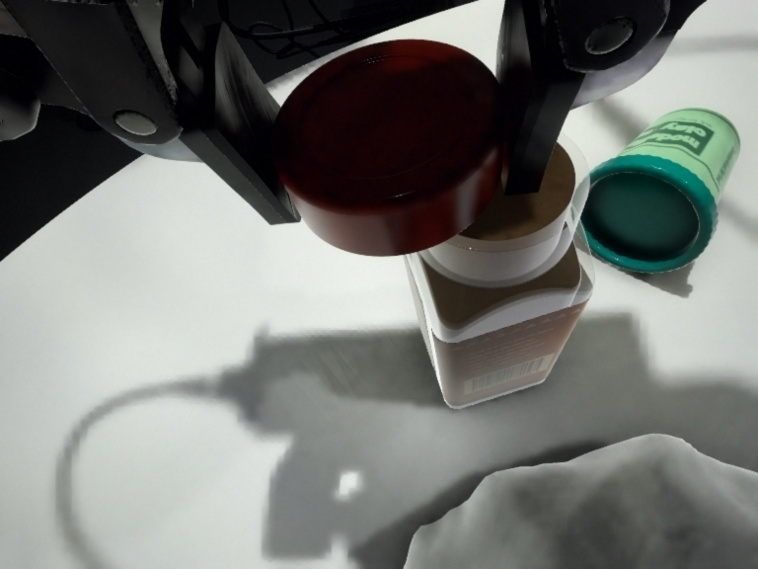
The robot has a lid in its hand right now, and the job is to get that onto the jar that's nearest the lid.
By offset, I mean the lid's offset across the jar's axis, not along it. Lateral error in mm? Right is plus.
-20.6 mm

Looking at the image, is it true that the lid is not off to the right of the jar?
Yes

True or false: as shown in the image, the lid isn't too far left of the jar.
False

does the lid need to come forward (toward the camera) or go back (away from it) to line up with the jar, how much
forward, 1.1 mm
